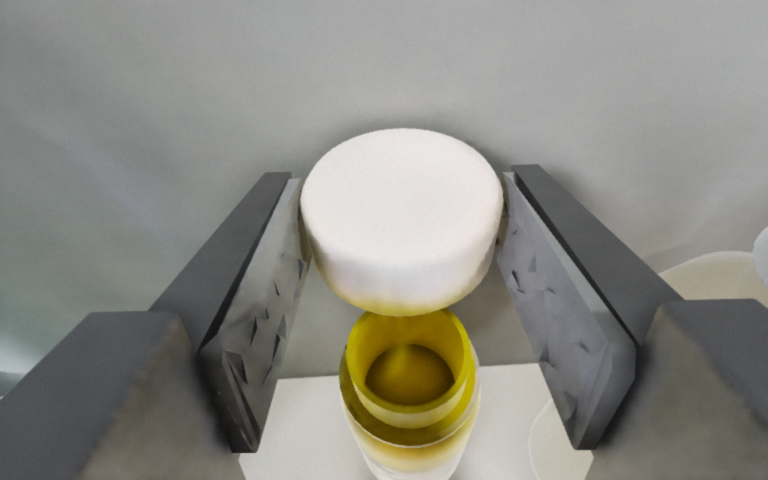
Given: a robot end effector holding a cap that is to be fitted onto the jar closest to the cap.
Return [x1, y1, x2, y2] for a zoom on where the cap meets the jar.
[220, 70, 630, 480]
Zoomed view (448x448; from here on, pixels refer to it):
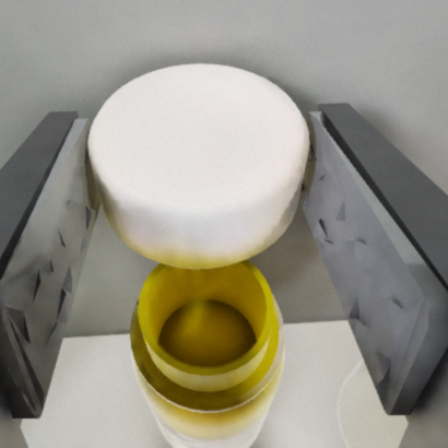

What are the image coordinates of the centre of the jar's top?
[205, 304]

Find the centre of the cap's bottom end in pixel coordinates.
[198, 188]

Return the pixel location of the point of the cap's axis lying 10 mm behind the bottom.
[197, 143]

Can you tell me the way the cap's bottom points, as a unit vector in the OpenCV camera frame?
[0.04, 0.66, 0.75]

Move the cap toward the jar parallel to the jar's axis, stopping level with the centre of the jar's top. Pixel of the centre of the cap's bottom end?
[201, 261]

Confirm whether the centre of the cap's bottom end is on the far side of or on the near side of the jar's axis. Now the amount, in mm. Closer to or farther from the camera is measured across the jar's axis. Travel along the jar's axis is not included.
far side, 9.4 mm

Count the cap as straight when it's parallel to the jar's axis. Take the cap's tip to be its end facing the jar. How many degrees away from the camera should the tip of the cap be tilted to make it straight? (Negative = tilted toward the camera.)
2.3°

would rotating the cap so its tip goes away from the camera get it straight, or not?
yes

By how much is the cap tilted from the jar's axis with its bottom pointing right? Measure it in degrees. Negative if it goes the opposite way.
-1.2

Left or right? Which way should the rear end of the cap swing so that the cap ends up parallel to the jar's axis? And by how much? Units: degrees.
left, 1.2°
